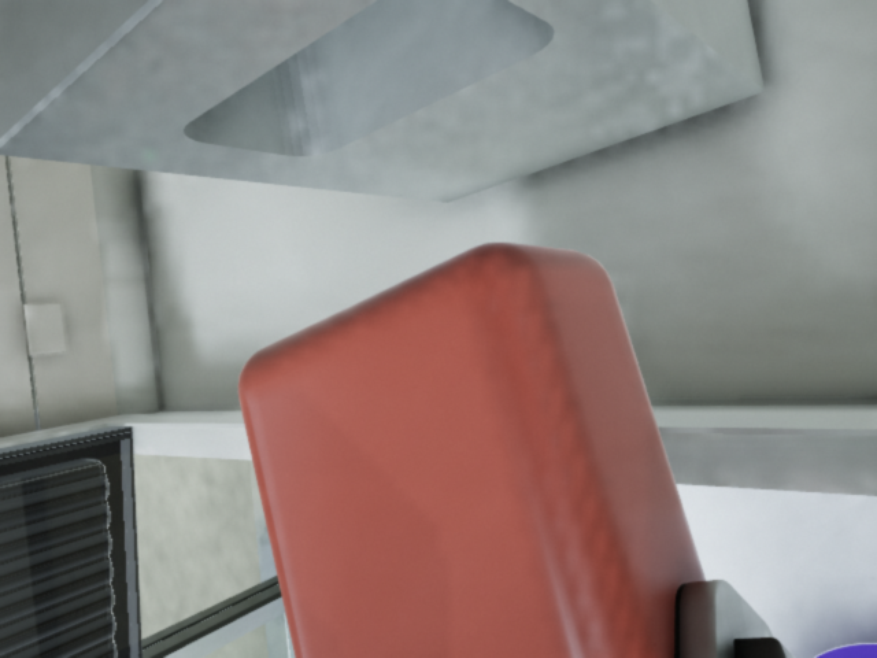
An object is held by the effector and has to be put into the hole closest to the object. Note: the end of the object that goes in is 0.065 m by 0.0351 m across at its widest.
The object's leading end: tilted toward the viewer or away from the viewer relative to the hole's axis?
away

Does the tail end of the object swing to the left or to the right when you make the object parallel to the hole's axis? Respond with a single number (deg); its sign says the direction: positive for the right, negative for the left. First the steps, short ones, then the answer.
Leading end at [403, 301]
50 mm back along its center line: [479, 597]
If it were straight, that would be at [453, 592]
The difference has a component of 24.4 px to the right
At about 6.08 px/mm, that's 24.4 / 6.08 = 4.0 mm
Its tail end leans asin(4.0 / 50) = 5° that way, so its leading end points to the left
So: -5

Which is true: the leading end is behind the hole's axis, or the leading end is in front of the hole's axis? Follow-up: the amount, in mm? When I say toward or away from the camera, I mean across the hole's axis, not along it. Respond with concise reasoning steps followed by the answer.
Leading end at [403, 301], hole at [358, 89]
Gap along the axis ≈ 38.4 mm
Pushed straight in, it lands at [365, 83]
Its miss has a component of 4.5 px toward the viewer
Scale that way ≈ 2.33 px/mm
Offset = 4.5 / 2.33 = 1.9 mm
So: in front, 1.9 mm

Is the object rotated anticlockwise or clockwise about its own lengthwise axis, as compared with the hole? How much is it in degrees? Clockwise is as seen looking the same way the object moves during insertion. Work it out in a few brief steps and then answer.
Across its leading end, its midline runs from [299, 348] to [543, 237]
Matched to the hole, that would run from [300, 348] to [543, 237]
So it's rolled about 0°
So: 0°
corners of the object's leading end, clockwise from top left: [238, 353], [488, 230], [587, 243], [351, 344]
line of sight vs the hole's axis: 68°
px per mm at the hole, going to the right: 5.7
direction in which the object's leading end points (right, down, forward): [-0.25, -0.95, 0.15]
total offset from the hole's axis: 2.4 mm
